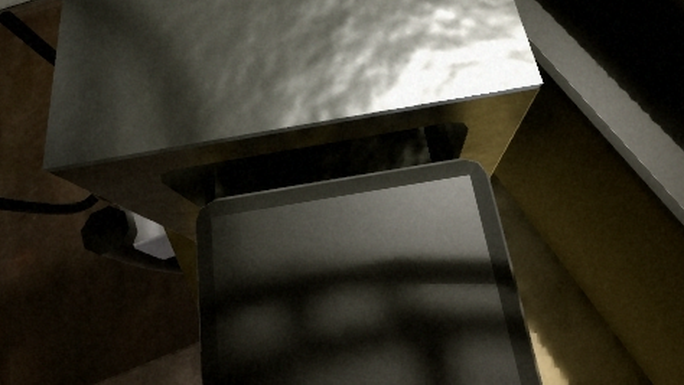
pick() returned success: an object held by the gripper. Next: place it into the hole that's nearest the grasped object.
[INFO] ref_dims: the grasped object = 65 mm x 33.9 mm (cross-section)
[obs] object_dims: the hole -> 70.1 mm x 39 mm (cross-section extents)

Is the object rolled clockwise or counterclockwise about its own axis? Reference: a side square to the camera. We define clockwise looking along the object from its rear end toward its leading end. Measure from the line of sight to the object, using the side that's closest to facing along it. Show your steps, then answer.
Across its leading end, its midline runs from (218, 210) to (468, 169)
Square to the camera, that would run from (216, 209) to (467, 170)
So it's rolled about 3° counterclockwise
Answer: counterclockwise
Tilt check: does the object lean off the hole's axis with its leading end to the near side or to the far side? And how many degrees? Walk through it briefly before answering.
If it were straight, the object would be seen about 73° from end-on
It's seen about 77° from end-on
Its rear end leans 77 - 73 = 4° to the far side, so its leading end points to the near side
Answer: near side, 4 degrees
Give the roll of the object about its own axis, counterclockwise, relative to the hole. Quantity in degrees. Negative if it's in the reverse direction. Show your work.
Across its leading end, its midline runs from (218, 210) to (468, 169)
Matched to the hole, that would run from (218, 211) to (468, 168)
So it's rolled about 1° clockwise
Answer: -1
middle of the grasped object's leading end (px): (343, 190)
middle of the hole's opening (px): (322, 174)
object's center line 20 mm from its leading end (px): (355, 274)
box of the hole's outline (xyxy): [148, 118, 472, 215]
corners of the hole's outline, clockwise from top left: (148, 173), (472, 118), (453, 174), (212, 215)
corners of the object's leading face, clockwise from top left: (194, 198), (480, 150), (459, 183), (236, 220)
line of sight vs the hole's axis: 71 degrees
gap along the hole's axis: 5.0 mm
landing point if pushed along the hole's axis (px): (340, 170)
